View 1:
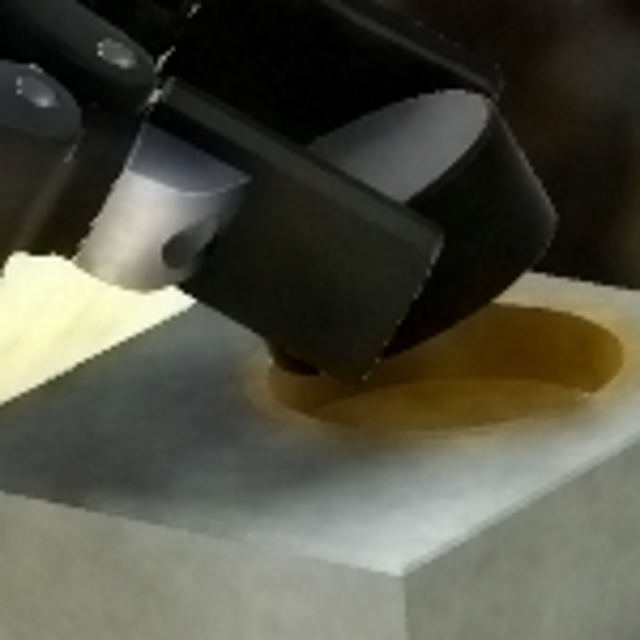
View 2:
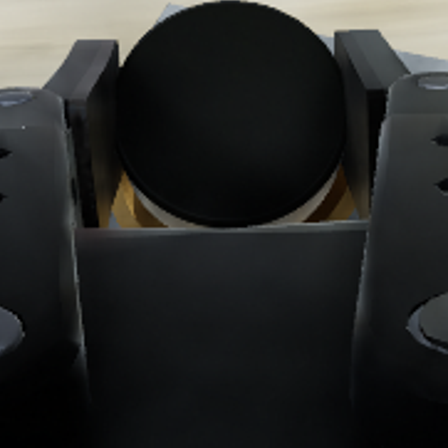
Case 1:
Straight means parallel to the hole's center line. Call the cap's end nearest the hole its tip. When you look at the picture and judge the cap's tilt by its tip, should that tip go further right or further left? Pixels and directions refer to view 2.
The tip should go further right.
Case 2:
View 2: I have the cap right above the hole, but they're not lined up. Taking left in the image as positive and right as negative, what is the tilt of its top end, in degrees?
-3°
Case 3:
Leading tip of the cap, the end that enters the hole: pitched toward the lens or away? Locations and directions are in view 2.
Away
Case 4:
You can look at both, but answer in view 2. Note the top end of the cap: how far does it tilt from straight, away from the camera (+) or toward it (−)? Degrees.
-23°
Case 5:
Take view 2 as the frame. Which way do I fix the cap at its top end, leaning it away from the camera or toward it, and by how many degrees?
Away from the camera, 23°
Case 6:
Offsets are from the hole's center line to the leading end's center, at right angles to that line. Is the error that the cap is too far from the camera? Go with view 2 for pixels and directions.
No
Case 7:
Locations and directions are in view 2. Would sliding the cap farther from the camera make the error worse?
No
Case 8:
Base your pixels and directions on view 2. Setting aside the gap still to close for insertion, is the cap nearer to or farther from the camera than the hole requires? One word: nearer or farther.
nearer
